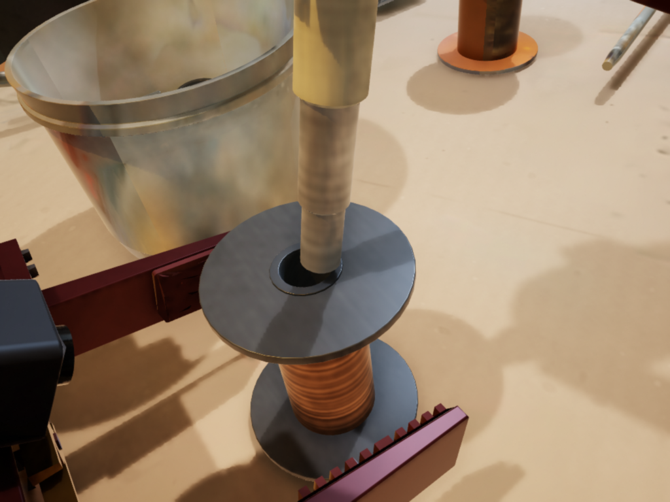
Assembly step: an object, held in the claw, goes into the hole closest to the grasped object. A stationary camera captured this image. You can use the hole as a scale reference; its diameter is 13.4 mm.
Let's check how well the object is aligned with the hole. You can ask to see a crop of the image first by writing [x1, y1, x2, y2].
[240, 130, 430, 320]
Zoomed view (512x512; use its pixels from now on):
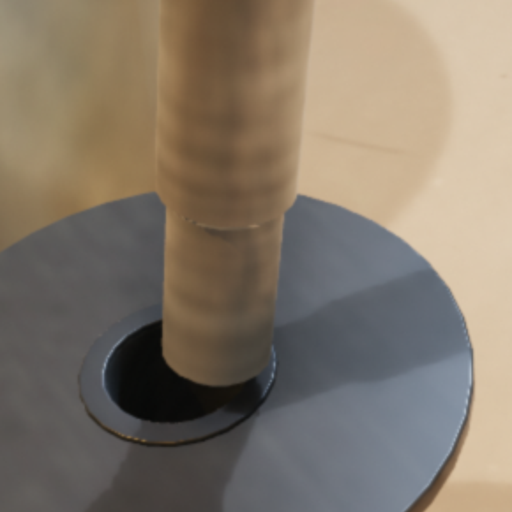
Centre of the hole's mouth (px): [177, 367]
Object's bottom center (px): [216, 357]
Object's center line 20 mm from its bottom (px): [227, 175]
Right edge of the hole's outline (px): [249, 353]
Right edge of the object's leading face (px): [269, 354]
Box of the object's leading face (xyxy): [162, 323, 269, 393]
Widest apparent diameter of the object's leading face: 108 px
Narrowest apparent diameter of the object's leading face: 70 px
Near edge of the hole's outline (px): [186, 420]
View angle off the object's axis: 49 deg
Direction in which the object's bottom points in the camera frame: [-0.06, 0.77, 0.63]
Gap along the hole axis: 3.1 mm
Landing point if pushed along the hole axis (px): [220, 380]
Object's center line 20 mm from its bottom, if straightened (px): [184, 189]

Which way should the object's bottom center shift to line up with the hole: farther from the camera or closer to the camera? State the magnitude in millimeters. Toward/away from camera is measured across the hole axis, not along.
2.8 mm farther

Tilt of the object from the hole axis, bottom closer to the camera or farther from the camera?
Closer

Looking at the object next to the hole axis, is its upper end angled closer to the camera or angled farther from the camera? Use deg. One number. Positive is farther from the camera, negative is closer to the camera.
3

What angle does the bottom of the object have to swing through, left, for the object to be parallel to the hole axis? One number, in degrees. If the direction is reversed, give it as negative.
-11

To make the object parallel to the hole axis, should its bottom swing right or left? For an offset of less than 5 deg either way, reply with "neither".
Right

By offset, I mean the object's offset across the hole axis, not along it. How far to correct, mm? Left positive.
3.7 mm

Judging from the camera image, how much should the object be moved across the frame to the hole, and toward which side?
3.7 mm toward the left
